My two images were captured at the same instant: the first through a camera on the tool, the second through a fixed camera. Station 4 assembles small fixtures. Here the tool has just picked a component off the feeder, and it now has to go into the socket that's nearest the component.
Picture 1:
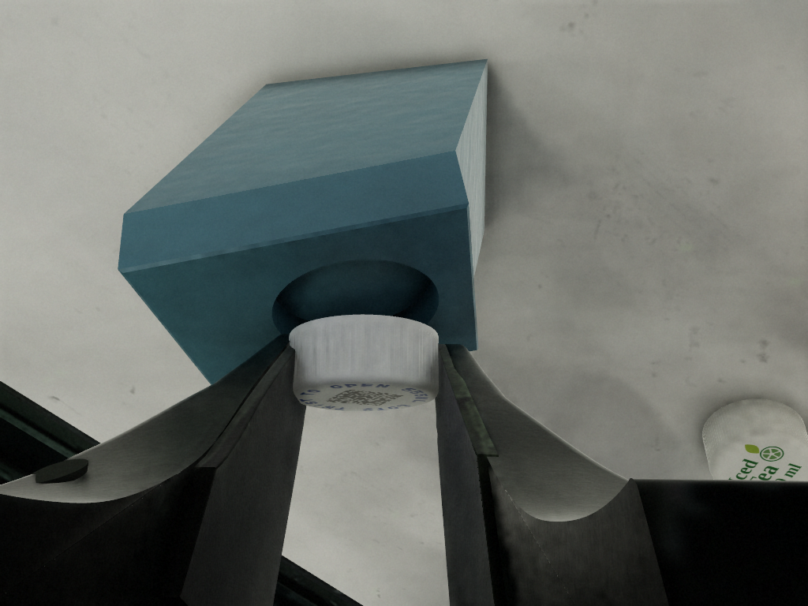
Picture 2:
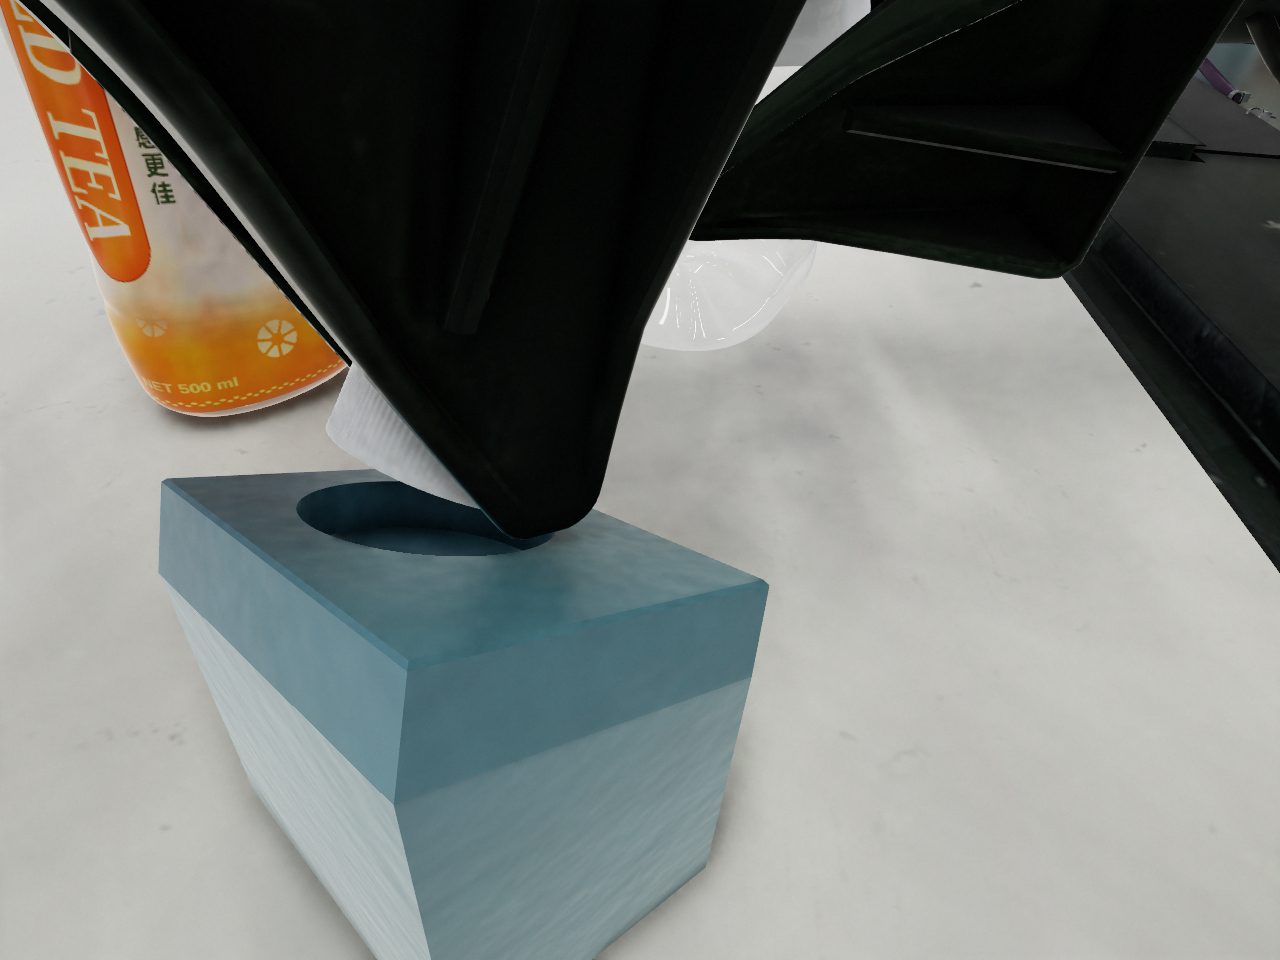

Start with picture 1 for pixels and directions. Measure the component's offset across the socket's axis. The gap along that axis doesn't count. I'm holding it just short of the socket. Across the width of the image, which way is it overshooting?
To the right.
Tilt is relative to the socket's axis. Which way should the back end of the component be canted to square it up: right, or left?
It should be canted right.
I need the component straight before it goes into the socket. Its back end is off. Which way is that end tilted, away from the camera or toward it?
Away from the camera.
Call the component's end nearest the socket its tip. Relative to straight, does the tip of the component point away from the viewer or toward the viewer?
toward
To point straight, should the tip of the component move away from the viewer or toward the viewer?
away
